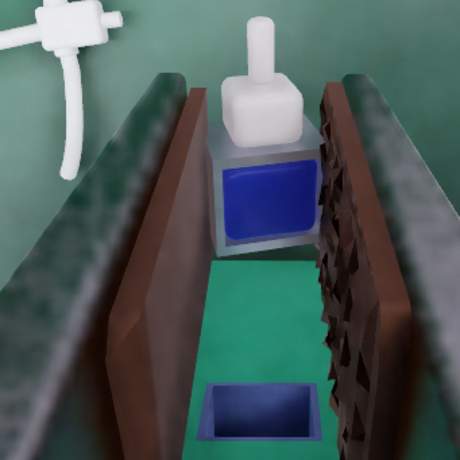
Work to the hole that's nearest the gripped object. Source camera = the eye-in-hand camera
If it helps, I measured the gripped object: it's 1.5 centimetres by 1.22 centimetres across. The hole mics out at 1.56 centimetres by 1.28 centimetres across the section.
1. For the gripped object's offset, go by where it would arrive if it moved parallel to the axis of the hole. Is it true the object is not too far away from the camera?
No
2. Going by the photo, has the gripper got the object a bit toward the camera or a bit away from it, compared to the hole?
A bit away from the camera, 1.8 mm.
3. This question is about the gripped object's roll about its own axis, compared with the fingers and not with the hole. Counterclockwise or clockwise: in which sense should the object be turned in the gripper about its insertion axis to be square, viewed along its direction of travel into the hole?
Clockwise
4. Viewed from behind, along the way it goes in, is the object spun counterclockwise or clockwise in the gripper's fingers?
counterclockwise
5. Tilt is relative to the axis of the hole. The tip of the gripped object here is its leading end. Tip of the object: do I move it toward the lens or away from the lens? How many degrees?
Toward the lens, 12.8°
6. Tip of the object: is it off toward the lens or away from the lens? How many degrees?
Away from the lens, 12.8°
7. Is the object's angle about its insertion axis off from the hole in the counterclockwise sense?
Yes.
